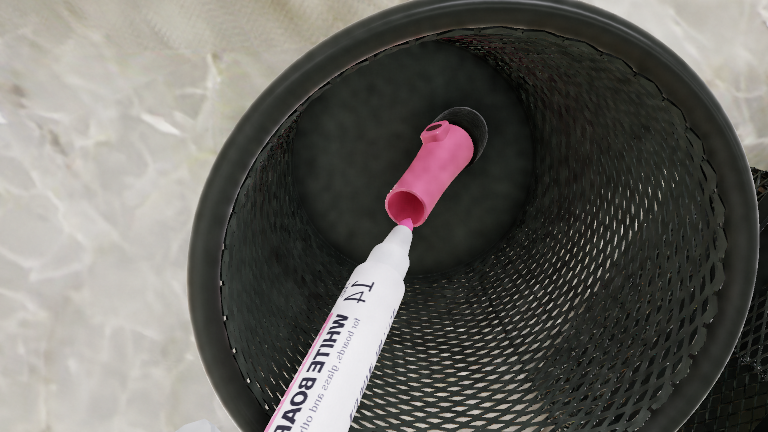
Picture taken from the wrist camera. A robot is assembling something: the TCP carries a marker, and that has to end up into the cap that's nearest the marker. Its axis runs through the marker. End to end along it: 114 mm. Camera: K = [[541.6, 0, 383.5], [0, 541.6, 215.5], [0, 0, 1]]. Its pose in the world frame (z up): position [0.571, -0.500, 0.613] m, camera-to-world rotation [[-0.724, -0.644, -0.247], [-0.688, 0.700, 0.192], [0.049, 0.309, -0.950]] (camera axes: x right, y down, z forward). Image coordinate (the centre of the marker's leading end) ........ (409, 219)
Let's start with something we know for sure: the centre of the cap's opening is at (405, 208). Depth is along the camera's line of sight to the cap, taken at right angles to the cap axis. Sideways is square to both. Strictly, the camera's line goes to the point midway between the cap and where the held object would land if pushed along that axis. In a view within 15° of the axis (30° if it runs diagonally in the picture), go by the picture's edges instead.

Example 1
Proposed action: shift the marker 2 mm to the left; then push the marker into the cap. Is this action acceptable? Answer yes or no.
No. Tilt the marker's rear end 5° to the left and 3° further from the camera, pivoting on its leading end. Then make that move, and guide it straight in.
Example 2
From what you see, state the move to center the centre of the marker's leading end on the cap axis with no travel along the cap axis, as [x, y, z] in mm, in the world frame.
[2.0, 0.5, -0.6]
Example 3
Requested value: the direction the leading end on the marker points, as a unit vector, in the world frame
[-0.08, -0.40, -0.91]
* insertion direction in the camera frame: [0.38, -0.50, 0.78]
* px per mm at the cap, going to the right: 4.2
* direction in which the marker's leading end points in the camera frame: [0.29, -0.52, 0.81]
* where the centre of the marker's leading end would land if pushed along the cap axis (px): (413, 212)
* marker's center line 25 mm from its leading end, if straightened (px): (365, 284)
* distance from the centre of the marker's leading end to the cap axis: 2 mm
